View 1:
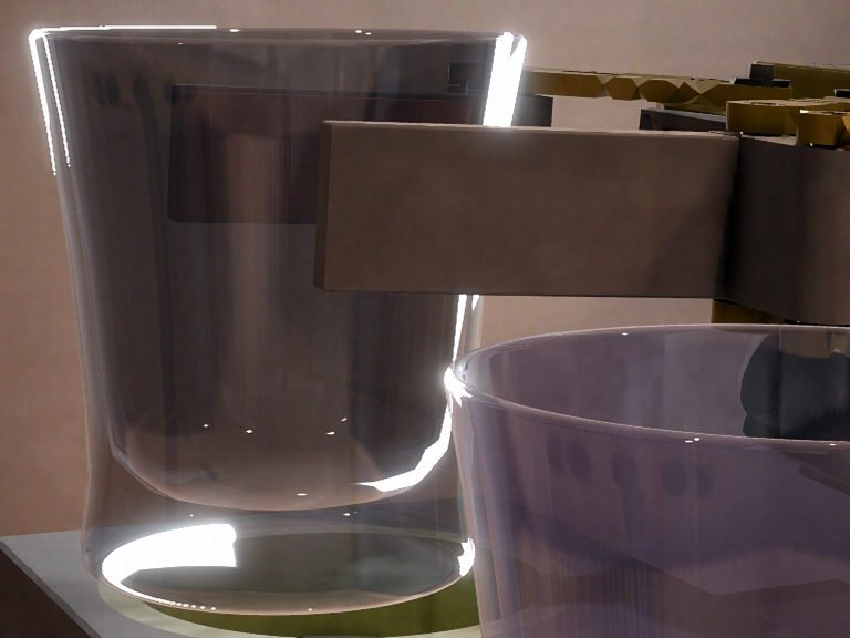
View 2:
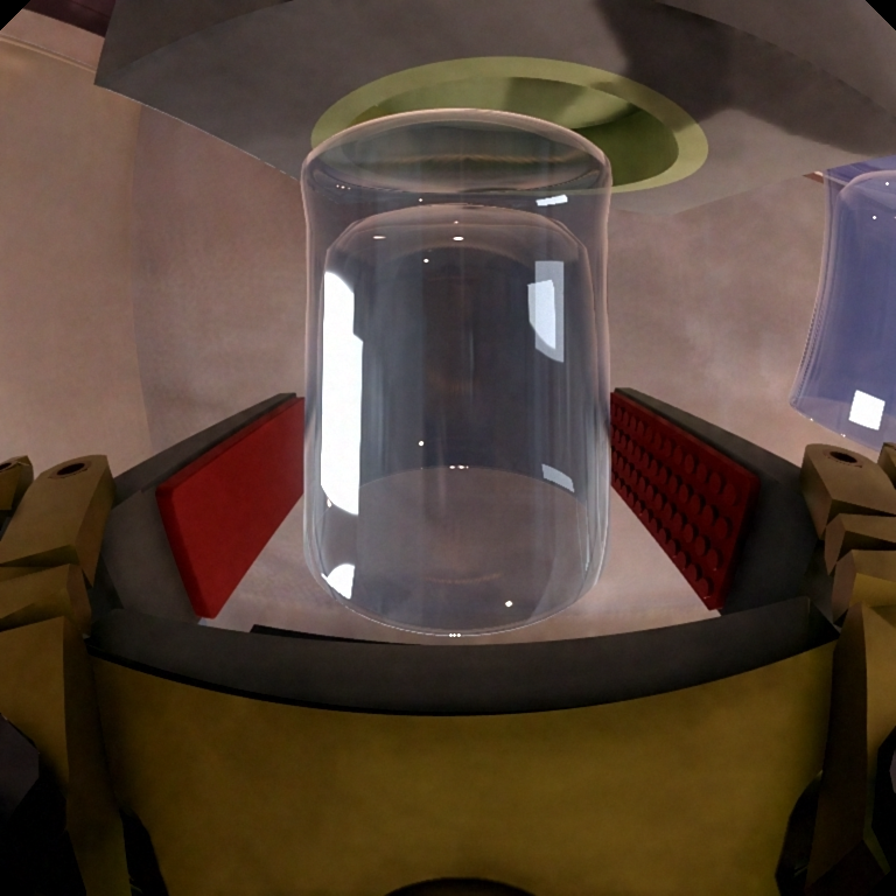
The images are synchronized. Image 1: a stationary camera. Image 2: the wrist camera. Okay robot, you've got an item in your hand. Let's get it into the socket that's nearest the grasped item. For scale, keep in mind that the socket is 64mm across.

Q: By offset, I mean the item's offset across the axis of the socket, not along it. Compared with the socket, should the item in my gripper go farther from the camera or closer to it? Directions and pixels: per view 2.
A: It should go closer to the camera.
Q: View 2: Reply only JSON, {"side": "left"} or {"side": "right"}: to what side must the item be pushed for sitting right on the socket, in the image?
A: {"side": "right"}
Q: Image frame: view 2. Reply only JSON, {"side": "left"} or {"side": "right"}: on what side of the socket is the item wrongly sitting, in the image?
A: {"side": "left"}
